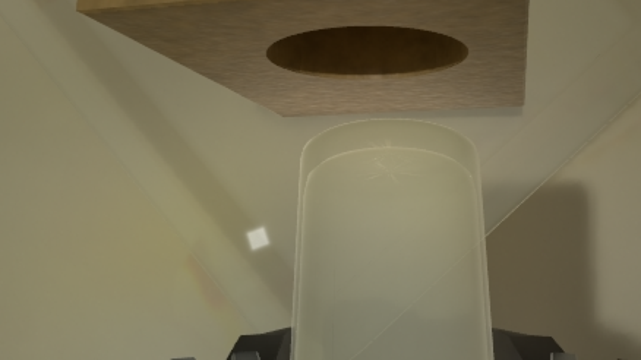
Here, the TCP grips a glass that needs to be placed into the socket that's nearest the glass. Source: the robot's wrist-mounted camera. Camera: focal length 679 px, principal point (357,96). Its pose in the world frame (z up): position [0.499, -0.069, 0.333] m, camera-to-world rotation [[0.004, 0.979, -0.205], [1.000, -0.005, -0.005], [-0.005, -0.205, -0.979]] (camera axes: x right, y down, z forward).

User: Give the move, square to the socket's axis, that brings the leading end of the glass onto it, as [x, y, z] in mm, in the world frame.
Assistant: [0.0, -7.8, 22.5]
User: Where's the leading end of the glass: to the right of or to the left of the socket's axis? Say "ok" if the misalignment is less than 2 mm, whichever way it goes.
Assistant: right
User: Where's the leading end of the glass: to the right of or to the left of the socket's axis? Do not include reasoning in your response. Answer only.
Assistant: right
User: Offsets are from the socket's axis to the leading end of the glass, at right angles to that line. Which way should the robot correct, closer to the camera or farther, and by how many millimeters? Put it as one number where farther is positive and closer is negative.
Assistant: -22.7 mm
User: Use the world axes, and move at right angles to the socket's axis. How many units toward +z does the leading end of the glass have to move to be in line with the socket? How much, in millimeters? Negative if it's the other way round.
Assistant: +22.5
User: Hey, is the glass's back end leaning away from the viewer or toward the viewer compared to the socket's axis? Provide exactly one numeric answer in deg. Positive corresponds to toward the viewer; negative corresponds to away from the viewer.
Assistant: +14
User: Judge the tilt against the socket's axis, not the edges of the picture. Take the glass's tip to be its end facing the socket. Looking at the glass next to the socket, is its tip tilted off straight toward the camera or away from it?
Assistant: Its tip is tilted off away from the camera.
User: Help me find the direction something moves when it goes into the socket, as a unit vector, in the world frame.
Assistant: [-1.00, 0.00, 0.00]
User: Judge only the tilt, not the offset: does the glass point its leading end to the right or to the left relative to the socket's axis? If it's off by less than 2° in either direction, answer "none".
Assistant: none
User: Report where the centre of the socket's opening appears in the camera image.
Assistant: (367,56)
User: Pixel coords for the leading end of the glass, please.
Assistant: (389,150)
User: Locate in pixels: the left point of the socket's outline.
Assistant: (267,57)
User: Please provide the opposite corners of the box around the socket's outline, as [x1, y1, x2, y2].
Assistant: [266, 25, 468, 79]
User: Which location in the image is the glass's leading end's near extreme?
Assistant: (390,115)
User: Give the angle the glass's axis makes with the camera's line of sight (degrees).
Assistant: 68
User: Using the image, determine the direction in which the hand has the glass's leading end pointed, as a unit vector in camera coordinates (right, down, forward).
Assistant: [0.01, -0.90, 0.44]
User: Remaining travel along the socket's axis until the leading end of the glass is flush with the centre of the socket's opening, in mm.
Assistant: 28.2 mm
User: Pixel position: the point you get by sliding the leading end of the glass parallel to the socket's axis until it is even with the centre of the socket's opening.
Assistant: (388,72)
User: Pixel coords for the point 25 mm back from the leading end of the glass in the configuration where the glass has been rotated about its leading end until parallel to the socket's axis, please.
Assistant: (390,221)
